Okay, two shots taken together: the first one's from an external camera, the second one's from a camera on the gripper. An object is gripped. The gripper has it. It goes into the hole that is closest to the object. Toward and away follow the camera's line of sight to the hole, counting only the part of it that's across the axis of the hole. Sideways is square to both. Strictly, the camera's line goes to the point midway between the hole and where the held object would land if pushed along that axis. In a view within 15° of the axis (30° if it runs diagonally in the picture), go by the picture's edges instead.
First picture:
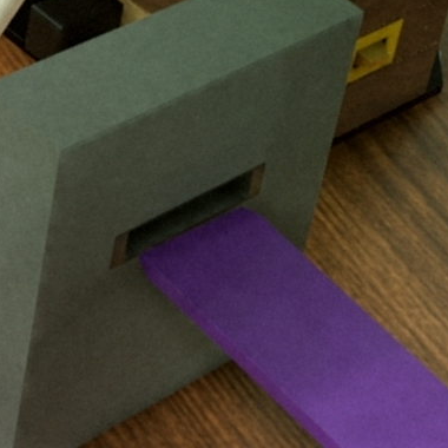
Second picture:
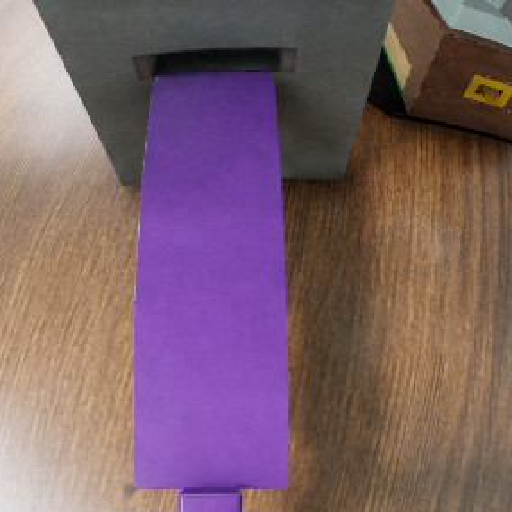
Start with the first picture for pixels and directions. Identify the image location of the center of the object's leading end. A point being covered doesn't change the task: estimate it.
(190,231)

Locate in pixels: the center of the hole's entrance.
(189,214)

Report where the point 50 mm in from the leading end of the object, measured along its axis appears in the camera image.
(344,377)

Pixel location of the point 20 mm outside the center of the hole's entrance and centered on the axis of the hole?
(251,265)

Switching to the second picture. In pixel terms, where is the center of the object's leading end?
(213,73)

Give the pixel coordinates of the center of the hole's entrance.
(214,60)

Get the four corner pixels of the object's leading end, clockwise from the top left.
(157,73), (270,70), (269,76), (158,78)

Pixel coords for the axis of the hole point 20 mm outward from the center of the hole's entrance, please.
(213,101)

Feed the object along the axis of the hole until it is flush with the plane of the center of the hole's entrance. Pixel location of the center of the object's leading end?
(213,69)

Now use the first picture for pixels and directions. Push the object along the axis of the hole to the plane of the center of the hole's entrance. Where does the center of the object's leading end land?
(185,227)

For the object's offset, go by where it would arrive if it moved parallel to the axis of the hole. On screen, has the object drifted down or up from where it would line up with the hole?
Down

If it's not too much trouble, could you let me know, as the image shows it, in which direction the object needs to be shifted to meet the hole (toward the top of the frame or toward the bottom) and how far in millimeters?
Toward the top of the frame, 2.8 mm

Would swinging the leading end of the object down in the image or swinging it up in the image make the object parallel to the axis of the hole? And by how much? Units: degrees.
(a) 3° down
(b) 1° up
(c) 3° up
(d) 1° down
a

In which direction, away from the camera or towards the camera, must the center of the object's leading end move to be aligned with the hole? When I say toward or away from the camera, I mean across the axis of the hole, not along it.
towards

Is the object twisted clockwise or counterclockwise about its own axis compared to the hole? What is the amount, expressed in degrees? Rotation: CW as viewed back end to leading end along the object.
clockwise, 3°

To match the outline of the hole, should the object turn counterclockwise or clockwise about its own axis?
counterclockwise

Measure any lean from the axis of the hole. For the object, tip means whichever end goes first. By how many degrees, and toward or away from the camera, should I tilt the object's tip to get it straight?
4 degrees, away from the camera.

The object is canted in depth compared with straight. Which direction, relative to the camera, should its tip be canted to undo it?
Away from the camera
